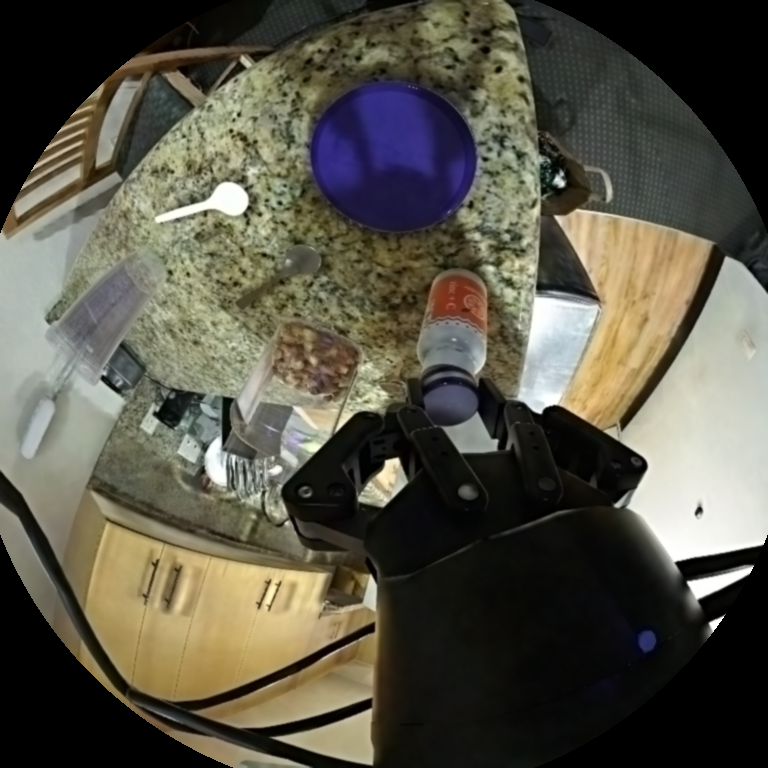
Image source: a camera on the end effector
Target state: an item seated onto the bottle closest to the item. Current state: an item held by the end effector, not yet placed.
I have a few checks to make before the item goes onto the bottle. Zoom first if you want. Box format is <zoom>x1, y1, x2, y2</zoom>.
<zoom>400, 330, 500, 430</zoom>
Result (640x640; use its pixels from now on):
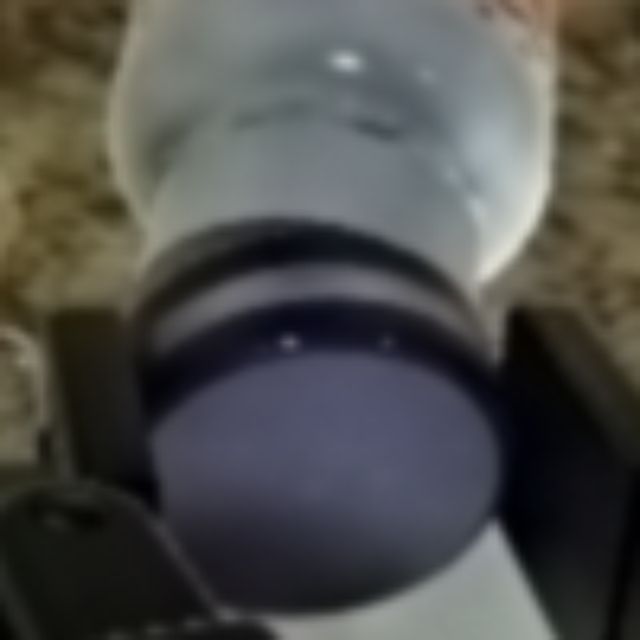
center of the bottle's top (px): (301, 331)
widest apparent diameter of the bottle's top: 346 px
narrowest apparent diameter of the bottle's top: 208 px
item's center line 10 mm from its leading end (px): (308, 457)
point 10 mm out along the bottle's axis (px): (289, 410)
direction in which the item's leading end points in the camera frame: [0.04, -0.67, 0.74]
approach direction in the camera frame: [0.25, -0.80, 0.54]
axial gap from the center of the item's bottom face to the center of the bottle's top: 8.5 mm
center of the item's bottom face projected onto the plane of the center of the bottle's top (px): (306, 318)

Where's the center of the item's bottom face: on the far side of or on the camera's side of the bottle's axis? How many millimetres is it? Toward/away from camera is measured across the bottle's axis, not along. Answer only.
camera's side, 2.3 mm

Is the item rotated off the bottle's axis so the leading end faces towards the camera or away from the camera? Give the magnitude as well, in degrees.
away, 13 degrees

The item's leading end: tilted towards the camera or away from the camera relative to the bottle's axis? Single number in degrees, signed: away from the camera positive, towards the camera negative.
13

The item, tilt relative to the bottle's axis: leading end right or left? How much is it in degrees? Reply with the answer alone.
left, 13 degrees

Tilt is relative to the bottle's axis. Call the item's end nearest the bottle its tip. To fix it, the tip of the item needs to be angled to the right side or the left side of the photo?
It needs to be angled to the right side.
